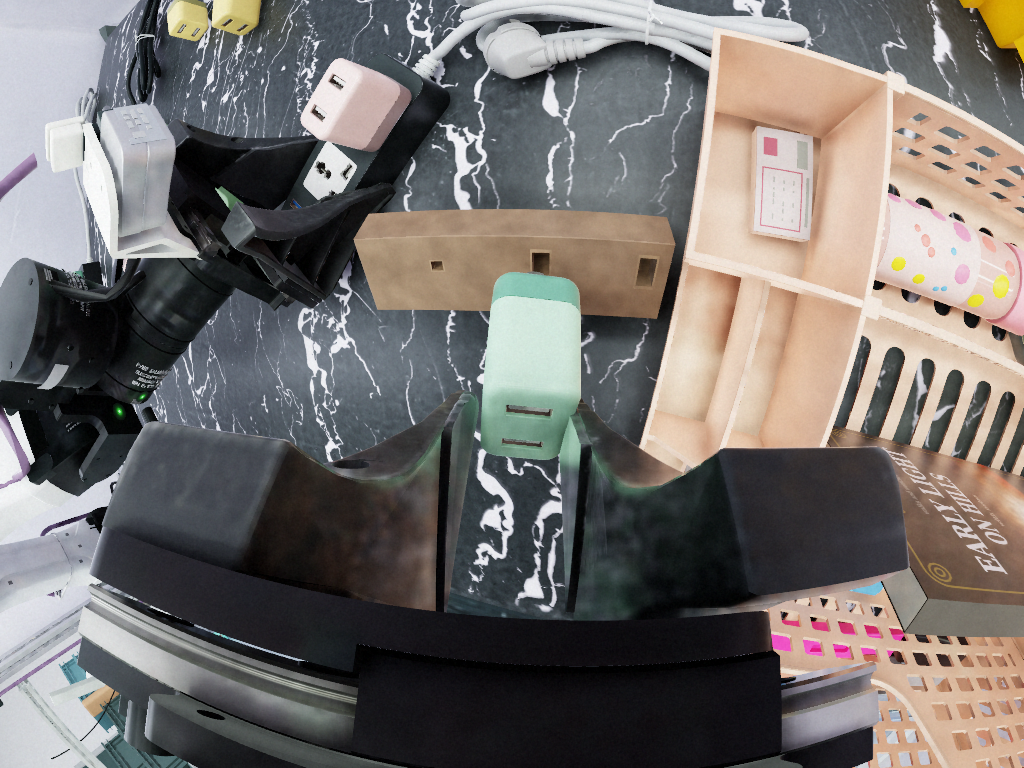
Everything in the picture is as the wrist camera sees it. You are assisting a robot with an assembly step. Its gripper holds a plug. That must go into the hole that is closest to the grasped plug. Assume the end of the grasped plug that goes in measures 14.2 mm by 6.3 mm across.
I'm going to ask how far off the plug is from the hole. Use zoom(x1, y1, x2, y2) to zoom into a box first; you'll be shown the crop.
zoom(420, 210, 640, 430)
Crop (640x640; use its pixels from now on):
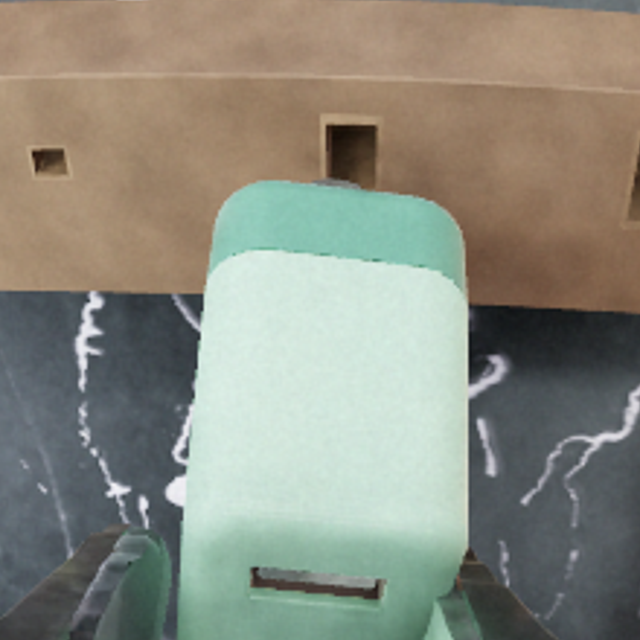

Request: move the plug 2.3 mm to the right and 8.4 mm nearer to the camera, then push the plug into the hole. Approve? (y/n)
No. That move goes the wrong way. Turn the plug 8° anticlockwise, as seen from its rear end. Move the plug 2.3 mm to the right and 8.4 mm further from the camera. Then slide it straight in.

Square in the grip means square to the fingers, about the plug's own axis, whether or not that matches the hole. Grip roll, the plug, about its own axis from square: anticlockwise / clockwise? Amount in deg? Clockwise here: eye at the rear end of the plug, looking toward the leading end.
6° clockwise

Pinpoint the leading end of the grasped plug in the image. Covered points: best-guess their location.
x=329, y=221

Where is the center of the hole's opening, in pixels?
x=351, y=166

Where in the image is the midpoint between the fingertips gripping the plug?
x=306, y=527

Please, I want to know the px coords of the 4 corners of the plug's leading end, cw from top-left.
x=311, y=175, x=362, y=181, x=347, y=264, x=299, y=259

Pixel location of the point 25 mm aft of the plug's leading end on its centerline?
x=322, y=365

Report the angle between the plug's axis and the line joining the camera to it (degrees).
41

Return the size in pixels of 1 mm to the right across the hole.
7.0

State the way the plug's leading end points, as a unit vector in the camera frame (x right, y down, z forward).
[0.07, -0.80, 0.59]

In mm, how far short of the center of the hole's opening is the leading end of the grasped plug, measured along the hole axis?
22.2 mm

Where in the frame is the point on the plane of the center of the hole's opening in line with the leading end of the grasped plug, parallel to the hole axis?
x=339, y=118
